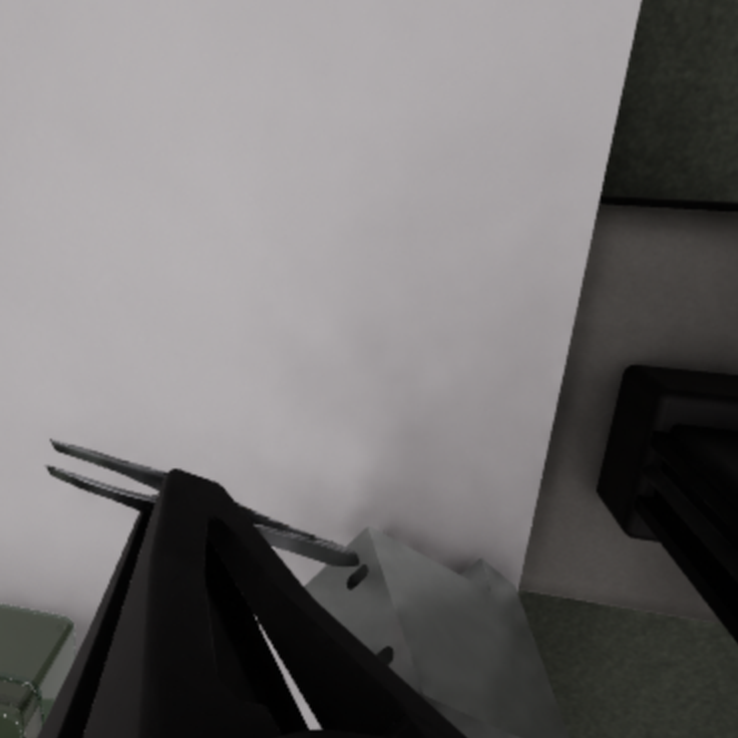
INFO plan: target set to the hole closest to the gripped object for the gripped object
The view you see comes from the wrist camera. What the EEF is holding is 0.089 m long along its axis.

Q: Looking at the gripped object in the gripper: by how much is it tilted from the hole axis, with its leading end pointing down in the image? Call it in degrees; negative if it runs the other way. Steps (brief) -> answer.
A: Leading end at [357, 562]
50 mm back along its center line: [202, 509]
If it were straight, that would be at [202, 483]
The difference has a component of 23.1 px down in the image
At about 4.42 px/mm, that's 23.1 / 4.42 = 5.2 mm
Its tail end leans asin(5.2 / 50) = 6° that way, so its leading end points up in the image
Answer: -6
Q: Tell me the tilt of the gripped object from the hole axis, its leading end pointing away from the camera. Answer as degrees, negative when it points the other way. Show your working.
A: If it were straight, the gripped object would be seen about 52° from end-on
It's seen about 46° from end-on
Its tail end leans 52 - 46 = 6° towards the camera, so its leading end points away from the camera
Answer: 6
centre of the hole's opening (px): [357, 577]
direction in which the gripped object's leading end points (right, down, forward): [0.80, 0.42, 0.42]
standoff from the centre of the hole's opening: 1.0 mm
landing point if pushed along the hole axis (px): [360, 563]
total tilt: 9°
